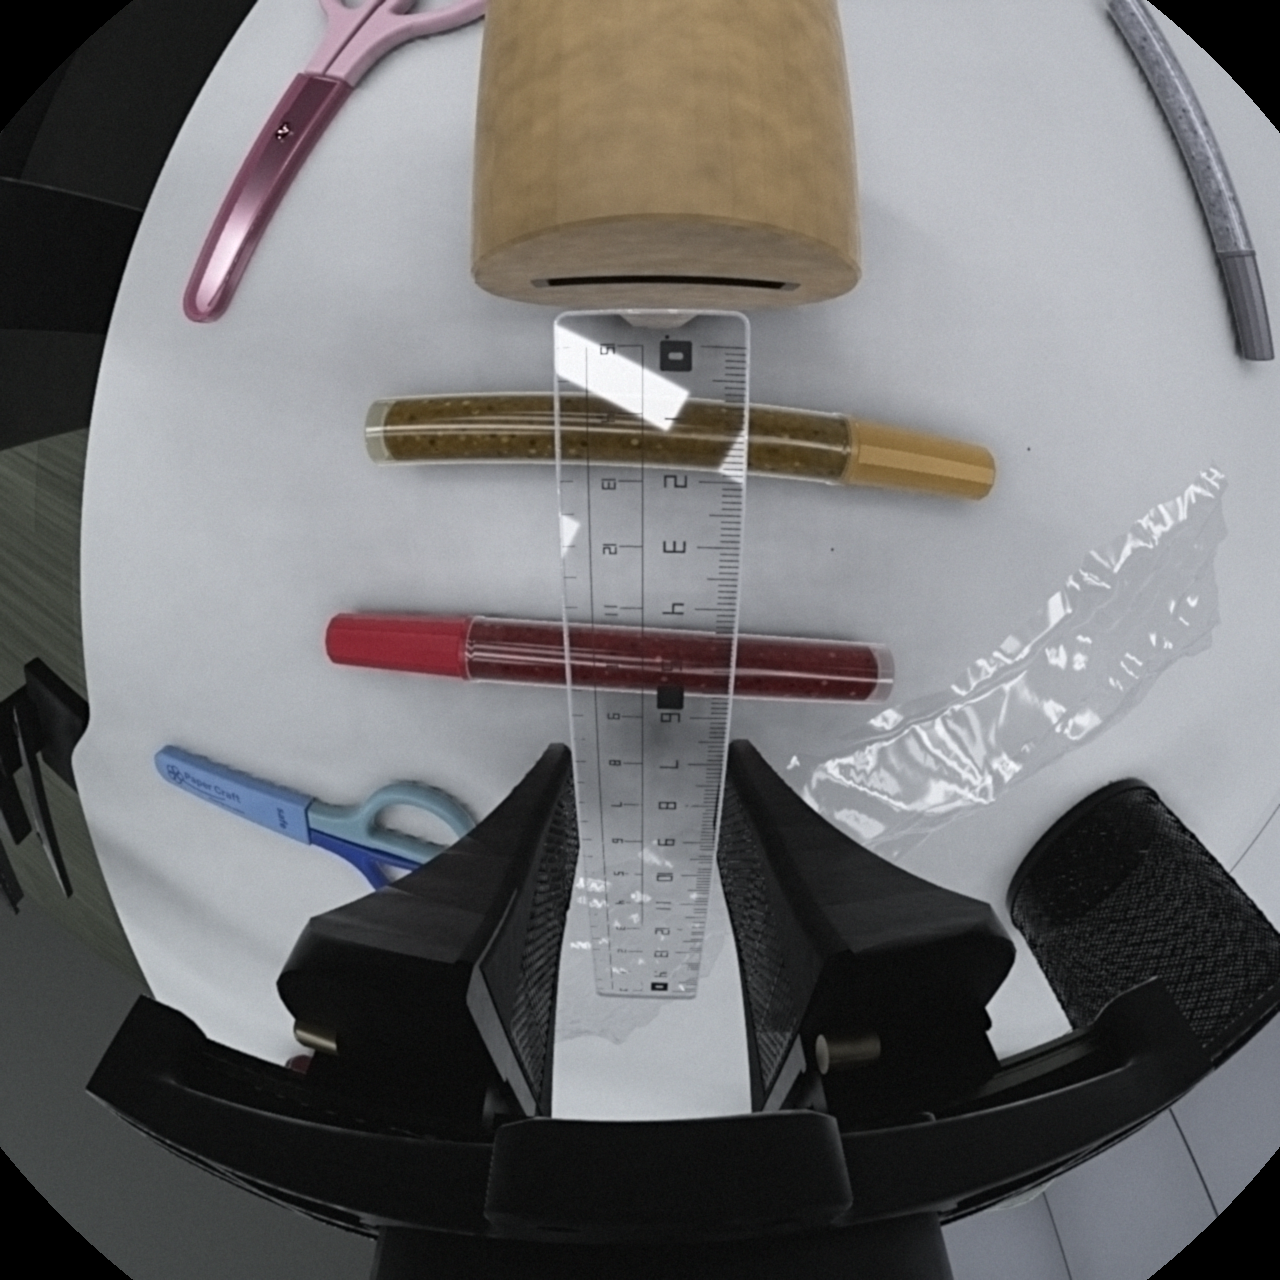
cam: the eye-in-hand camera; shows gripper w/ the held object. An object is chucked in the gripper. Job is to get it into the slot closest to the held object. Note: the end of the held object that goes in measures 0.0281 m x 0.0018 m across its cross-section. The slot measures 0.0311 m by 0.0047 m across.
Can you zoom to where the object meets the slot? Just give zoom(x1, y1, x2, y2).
zoom(350, 220, 1030, 900)
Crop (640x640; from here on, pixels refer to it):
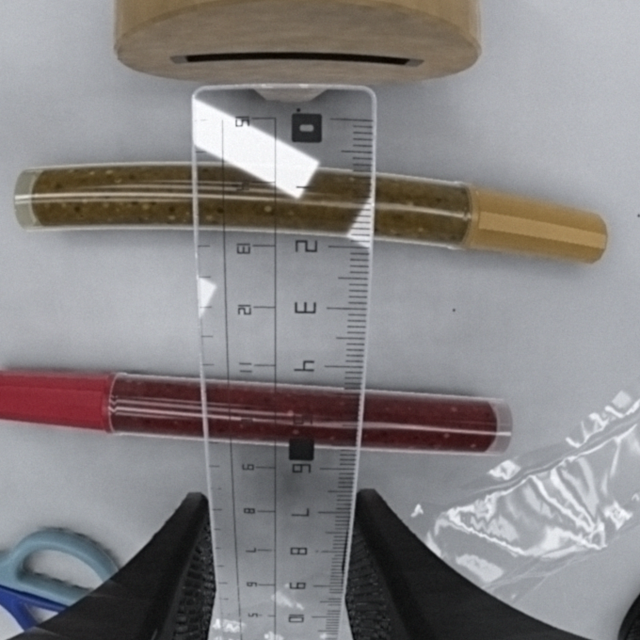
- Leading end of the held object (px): (283, 84)
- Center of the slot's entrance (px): (297, 56)
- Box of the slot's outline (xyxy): [182, 55, 411, 65]
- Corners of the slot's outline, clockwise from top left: (182, 55), (411, 58), (404, 65), (188, 62)
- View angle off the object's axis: 80°
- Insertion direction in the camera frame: [0.00, -0.92, -0.39]
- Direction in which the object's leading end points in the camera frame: [0.00, -0.91, -0.41]
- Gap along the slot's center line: 2.9 mm
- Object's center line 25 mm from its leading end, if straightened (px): (283, 241)
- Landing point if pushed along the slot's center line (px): (283, 66)
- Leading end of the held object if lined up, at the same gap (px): (297, 75)

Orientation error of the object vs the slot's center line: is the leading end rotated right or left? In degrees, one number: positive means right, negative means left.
0

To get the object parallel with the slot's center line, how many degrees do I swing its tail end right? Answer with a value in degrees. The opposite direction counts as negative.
0

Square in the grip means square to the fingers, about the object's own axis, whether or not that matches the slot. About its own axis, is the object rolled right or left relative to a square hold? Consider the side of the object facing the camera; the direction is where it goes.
Left

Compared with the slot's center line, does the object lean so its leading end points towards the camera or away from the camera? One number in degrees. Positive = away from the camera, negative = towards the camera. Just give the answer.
-1

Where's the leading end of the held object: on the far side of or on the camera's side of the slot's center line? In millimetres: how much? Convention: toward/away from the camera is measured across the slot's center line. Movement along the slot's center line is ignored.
7.1 mm to the far side

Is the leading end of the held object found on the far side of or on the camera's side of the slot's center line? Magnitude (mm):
7.1 mm to the far side

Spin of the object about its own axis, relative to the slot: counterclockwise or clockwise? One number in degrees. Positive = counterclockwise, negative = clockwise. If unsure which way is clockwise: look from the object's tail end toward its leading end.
3
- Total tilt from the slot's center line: 1°
